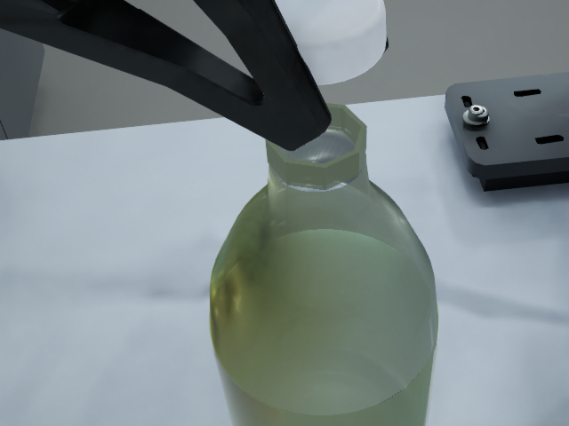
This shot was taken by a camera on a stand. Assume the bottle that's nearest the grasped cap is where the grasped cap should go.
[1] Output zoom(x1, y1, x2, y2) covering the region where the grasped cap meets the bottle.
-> zoom(210, 0, 500, 290)
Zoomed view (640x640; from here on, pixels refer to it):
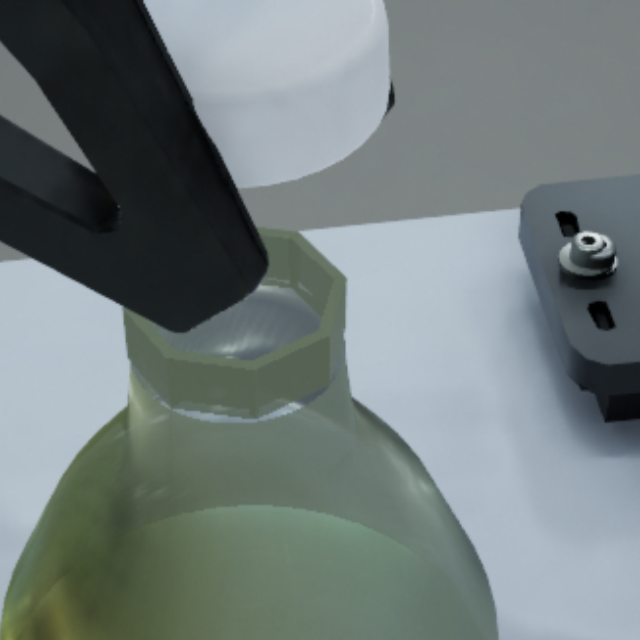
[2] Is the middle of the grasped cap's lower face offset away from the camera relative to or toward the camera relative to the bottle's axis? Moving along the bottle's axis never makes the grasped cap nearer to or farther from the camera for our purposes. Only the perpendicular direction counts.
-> away
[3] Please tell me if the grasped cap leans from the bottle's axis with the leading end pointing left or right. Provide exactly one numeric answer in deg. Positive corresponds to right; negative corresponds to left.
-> 3
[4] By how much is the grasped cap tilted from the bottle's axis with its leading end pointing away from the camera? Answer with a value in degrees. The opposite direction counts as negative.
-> -2
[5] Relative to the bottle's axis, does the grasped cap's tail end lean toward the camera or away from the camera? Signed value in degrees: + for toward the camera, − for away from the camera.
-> -2
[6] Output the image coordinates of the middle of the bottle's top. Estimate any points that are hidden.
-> [235, 292]
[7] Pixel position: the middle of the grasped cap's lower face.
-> [246, 109]
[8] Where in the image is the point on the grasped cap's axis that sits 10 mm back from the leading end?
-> [238, 30]
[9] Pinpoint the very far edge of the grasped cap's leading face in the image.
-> [242, 33]
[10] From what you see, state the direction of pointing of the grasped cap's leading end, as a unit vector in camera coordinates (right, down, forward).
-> [0.11, 0.70, 0.70]
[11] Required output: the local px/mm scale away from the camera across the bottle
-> 5.7
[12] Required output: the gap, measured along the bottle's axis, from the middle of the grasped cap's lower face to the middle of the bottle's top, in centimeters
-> 2.02 cm
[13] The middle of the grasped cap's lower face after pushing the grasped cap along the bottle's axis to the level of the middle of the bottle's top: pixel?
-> [250, 250]
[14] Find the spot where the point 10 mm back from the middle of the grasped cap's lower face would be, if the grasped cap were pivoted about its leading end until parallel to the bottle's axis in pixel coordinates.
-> [243, 31]
